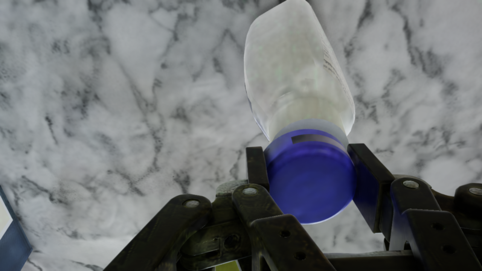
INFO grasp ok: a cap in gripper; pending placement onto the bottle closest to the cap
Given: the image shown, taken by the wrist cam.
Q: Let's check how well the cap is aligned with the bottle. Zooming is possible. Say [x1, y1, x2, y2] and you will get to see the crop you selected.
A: [220, 70, 370, 220]
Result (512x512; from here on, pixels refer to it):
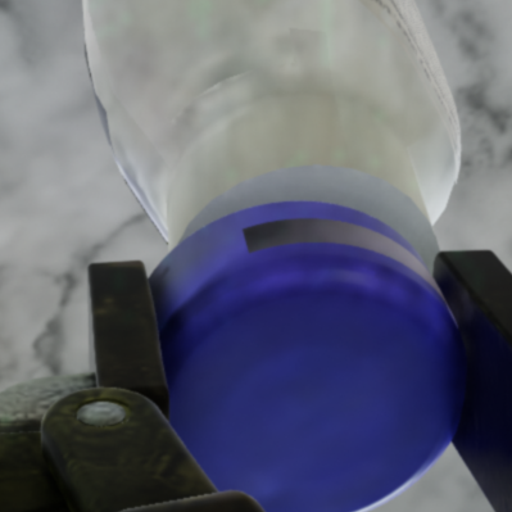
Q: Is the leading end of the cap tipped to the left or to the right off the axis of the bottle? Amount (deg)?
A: 5° left
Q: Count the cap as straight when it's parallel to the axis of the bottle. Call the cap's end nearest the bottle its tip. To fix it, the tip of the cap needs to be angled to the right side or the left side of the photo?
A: It needs to be angled to the right side.
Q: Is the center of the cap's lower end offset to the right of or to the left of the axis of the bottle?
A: Left
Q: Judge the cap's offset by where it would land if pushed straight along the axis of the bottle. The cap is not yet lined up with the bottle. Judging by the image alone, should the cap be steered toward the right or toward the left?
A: Toward the right
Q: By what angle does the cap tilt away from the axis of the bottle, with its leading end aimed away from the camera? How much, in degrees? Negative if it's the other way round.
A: 5
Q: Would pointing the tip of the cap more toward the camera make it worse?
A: No
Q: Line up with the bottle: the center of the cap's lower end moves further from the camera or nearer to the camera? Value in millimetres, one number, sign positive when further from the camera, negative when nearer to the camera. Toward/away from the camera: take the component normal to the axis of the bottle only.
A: -0.4
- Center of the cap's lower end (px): (282, 331)
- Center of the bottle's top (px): (304, 276)
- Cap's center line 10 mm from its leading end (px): (296, 375)
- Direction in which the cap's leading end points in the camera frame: [-0.03, -0.47, 0.88]
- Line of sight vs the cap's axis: 35°
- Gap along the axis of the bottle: 10.3 mm
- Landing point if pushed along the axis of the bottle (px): (275, 283)
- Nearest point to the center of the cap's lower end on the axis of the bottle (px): (313, 324)
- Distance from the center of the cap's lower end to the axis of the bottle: 4.0 mm
